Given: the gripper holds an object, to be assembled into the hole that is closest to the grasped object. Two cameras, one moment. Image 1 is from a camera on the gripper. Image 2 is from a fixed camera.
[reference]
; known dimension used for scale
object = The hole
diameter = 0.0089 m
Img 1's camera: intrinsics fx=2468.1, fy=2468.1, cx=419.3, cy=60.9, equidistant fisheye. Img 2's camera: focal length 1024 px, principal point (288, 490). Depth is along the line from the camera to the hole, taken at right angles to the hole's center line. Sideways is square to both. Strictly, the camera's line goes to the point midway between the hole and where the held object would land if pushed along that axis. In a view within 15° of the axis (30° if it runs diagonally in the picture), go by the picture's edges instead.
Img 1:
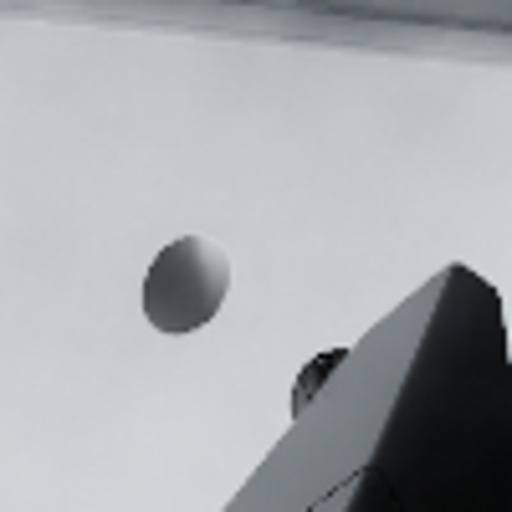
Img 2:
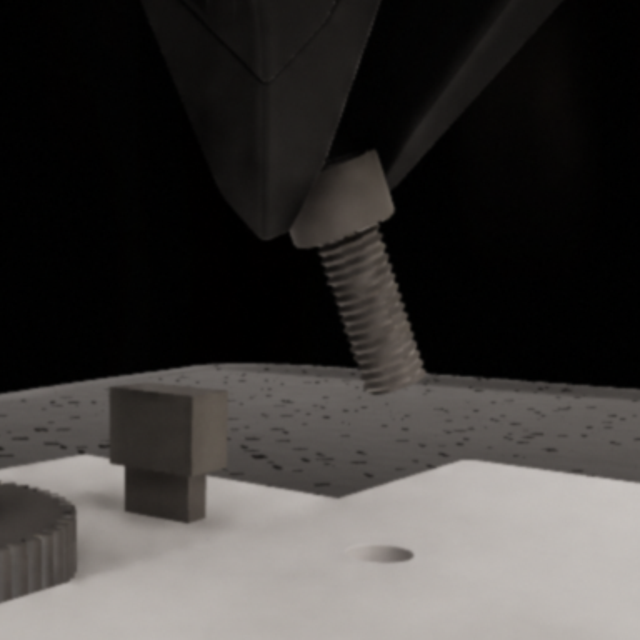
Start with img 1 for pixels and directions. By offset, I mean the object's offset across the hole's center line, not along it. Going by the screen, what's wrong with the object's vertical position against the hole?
It's low
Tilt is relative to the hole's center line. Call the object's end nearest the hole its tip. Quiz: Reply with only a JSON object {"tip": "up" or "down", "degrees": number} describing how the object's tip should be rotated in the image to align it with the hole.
{"tip": "up", "degrees": 4.4}
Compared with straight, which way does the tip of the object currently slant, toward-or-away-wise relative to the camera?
Away from the camera
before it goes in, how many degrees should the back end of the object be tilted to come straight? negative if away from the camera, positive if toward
-22.5°
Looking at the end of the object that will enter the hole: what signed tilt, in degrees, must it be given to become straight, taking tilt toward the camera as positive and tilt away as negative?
22.5°
